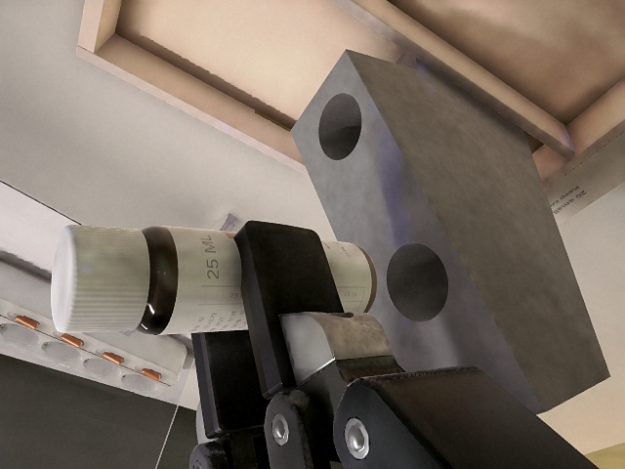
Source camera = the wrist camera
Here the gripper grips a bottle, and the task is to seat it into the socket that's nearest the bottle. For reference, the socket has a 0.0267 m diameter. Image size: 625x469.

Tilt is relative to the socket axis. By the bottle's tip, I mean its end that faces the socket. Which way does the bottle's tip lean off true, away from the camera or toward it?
Away

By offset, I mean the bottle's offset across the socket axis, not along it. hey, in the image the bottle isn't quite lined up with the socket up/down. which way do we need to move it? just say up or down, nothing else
down

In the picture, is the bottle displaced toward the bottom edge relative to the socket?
No

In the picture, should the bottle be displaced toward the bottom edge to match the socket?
Yes

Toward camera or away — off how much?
0.8 mm toward the camera.

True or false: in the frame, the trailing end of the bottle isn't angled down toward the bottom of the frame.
True

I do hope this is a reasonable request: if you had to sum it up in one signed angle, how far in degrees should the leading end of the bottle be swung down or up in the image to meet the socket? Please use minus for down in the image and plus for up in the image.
+6°

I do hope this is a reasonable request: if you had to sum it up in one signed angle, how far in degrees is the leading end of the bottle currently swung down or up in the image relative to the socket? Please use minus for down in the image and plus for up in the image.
-6°
